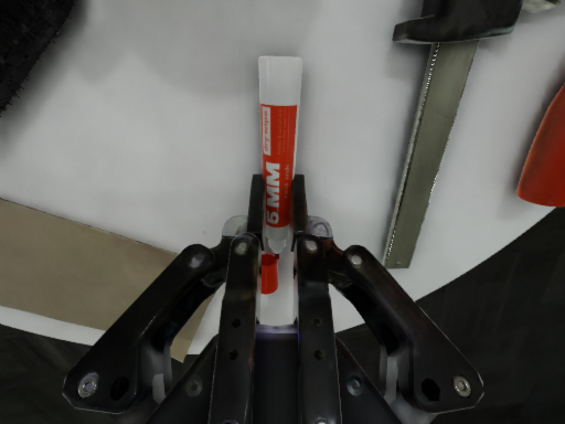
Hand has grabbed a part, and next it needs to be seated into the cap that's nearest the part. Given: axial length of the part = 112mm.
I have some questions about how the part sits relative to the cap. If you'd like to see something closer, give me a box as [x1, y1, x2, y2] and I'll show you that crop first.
[230, 180, 350, 300]
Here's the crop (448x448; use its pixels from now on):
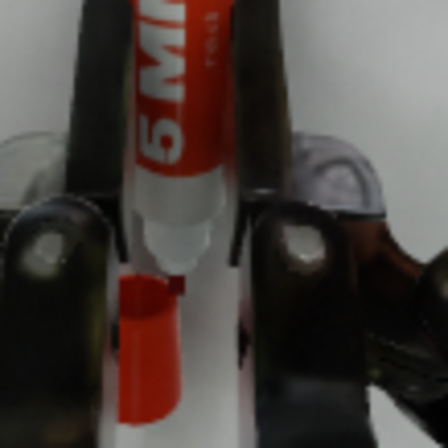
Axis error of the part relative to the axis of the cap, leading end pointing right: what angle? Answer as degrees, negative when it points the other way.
+1
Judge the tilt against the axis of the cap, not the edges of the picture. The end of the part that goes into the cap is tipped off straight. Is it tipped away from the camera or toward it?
away
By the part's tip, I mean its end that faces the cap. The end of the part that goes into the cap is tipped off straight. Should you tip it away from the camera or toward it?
toward
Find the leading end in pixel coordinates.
x=176, y=288
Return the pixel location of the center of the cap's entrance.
x=137, y=297
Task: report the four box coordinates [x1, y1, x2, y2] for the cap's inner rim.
[105, 277, 169, 319]
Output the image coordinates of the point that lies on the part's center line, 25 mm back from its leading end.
x=178, y=178
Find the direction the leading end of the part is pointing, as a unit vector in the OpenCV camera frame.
[-0.03, 0.84, 0.54]
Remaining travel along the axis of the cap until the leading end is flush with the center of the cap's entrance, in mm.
3.5 mm
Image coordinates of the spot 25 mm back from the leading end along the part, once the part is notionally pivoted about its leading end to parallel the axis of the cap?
x=180, y=170
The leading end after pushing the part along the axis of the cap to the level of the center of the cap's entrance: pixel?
x=175, y=303
